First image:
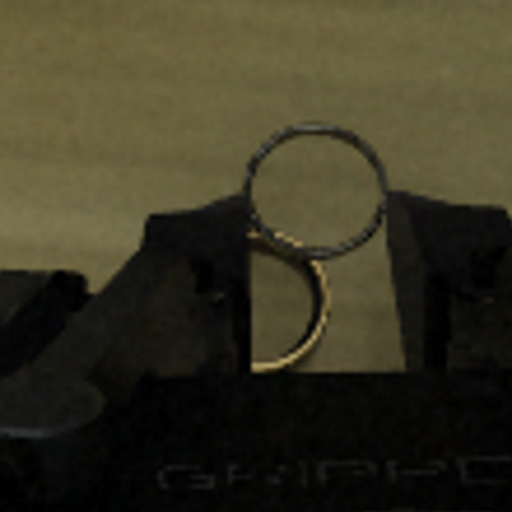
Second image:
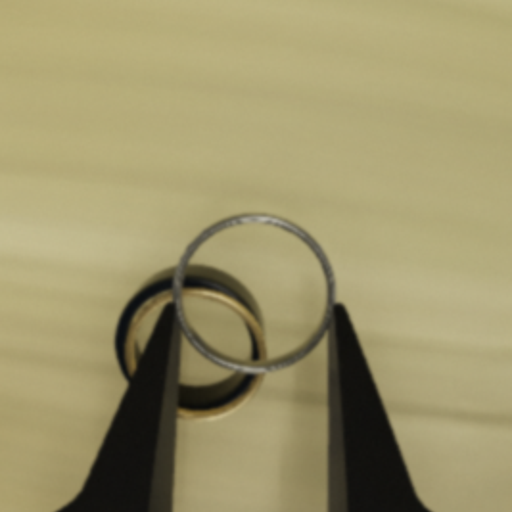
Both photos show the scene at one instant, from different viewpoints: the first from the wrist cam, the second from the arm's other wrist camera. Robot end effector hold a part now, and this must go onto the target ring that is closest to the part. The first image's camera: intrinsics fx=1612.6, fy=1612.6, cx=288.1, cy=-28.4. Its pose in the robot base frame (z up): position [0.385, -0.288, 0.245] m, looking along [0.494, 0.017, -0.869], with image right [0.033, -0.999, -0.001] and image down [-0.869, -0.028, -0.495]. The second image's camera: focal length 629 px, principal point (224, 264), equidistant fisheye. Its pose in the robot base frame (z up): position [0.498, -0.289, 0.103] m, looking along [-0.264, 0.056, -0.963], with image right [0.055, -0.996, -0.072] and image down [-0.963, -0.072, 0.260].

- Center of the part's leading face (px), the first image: (315, 194)
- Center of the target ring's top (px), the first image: (256, 297)
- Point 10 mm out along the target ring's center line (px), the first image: (255, 274)
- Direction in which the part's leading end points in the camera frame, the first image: [-0.01, 0.54, 0.84]
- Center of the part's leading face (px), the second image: (254, 292)
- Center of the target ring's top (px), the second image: (194, 358)
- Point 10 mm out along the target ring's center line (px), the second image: (186, 388)
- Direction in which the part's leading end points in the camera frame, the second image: [0.06, -0.21, 0.98]
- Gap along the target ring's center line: 7.3 mm
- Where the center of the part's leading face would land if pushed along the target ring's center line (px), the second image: (255, 276)
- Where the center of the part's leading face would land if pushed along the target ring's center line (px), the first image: (315, 212)
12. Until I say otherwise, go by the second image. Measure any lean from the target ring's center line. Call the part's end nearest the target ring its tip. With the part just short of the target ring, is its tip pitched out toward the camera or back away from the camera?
Back away from the camera
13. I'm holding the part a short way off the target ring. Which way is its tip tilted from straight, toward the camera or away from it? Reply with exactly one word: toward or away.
away
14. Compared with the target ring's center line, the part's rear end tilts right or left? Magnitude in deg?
0 degrees
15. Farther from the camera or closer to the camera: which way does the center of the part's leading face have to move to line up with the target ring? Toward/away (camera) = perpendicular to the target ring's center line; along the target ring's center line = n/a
Farther
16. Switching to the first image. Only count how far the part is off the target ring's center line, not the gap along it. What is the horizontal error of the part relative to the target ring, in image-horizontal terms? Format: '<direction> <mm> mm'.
right 8.7 mm
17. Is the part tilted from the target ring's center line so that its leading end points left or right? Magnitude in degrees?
1 degree left
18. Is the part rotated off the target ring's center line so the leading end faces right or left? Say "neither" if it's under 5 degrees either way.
neither
